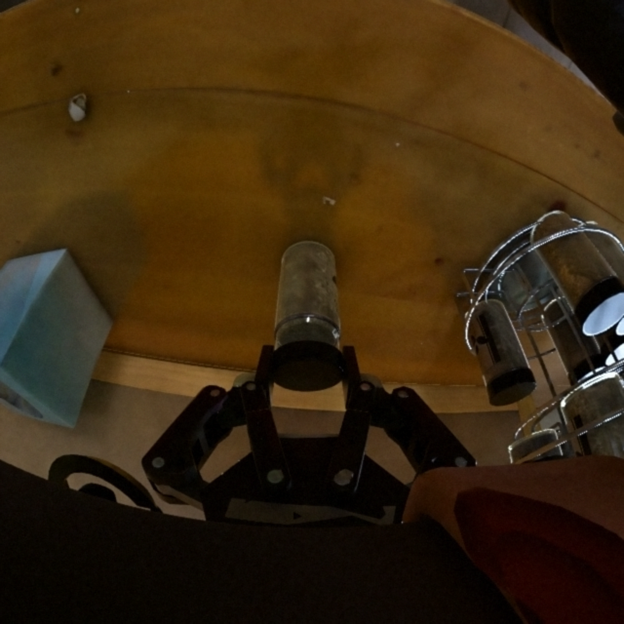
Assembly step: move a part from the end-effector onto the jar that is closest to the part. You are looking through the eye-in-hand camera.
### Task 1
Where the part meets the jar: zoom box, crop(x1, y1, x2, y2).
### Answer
crop(250, 300, 360, 410)
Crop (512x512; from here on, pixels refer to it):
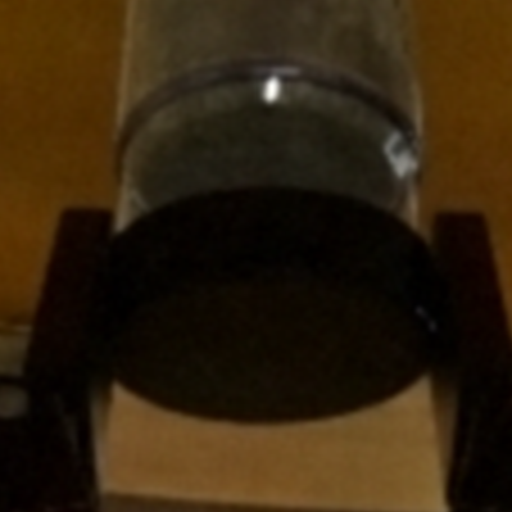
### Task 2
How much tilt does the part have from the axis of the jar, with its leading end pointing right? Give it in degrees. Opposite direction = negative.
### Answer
-1
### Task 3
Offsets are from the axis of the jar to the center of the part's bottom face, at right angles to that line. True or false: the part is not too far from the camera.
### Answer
False
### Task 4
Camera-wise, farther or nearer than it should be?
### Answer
Farther
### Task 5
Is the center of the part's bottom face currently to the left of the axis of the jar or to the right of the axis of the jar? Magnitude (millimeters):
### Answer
0.0 mm
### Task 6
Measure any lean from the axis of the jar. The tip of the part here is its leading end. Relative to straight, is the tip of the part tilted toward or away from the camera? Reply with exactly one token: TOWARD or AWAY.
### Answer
TOWARD
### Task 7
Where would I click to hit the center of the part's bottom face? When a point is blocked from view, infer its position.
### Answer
(267, 275)
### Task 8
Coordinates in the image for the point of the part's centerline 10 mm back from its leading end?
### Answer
(268, 342)
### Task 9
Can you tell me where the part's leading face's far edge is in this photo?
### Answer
(265, 349)
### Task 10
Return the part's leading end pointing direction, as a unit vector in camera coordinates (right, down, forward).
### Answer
[-0.02, -0.79, 0.61]
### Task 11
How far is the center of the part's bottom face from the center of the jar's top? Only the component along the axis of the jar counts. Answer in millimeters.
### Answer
4.4 mm
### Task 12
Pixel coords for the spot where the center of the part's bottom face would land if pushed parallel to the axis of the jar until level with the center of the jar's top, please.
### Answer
(267, 247)
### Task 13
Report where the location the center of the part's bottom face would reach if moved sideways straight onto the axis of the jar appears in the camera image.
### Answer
(266, 265)
